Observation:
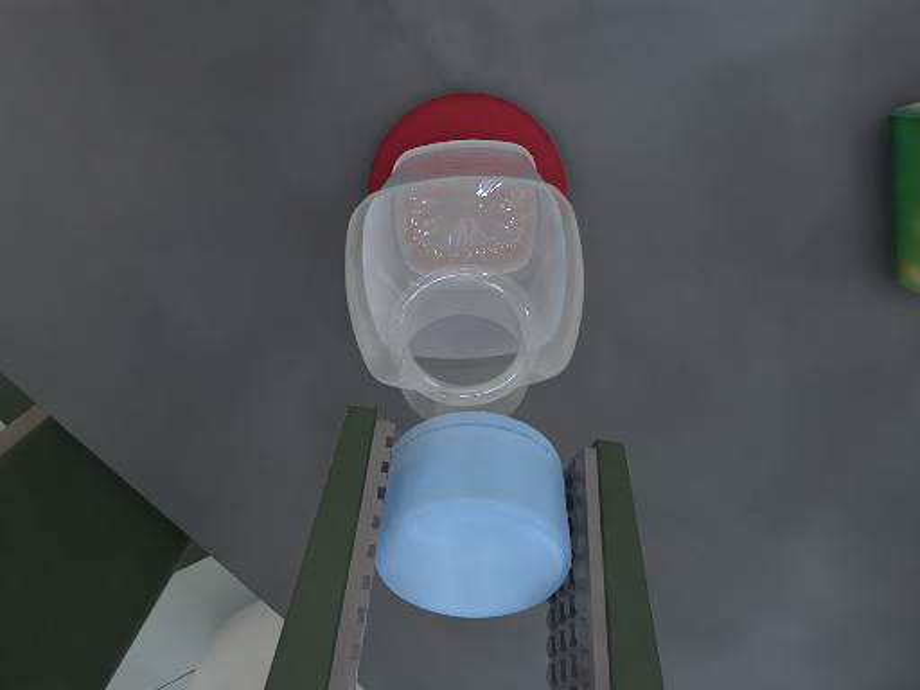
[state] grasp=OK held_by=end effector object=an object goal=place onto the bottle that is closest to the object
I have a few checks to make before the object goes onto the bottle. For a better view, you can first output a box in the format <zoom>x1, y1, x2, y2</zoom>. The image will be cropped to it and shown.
<zoom>230, 220, 670, 660</zoom>
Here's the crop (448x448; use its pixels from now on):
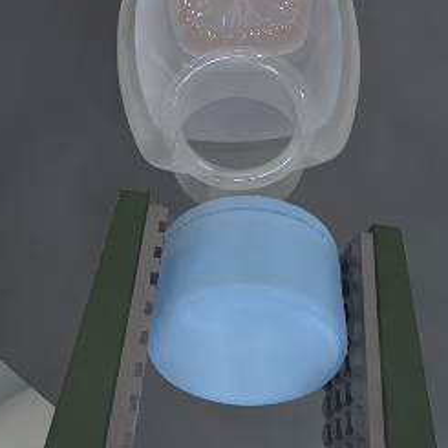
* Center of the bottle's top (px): (238, 122)
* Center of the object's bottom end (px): (247, 259)
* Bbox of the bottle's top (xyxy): [160, 46, 317, 190]
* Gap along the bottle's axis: 30 mm
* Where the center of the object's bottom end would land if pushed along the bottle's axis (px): (246, 176)
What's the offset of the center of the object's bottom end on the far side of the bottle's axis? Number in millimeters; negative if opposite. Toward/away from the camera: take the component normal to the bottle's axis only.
13
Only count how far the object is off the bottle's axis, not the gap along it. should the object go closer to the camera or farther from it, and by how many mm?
closer to the camera, 13 mm
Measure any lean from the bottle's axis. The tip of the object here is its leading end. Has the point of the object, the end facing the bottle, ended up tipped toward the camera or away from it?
Toward the camera
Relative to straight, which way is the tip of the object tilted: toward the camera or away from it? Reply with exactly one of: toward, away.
toward
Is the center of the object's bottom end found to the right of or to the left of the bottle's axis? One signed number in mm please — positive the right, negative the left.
2
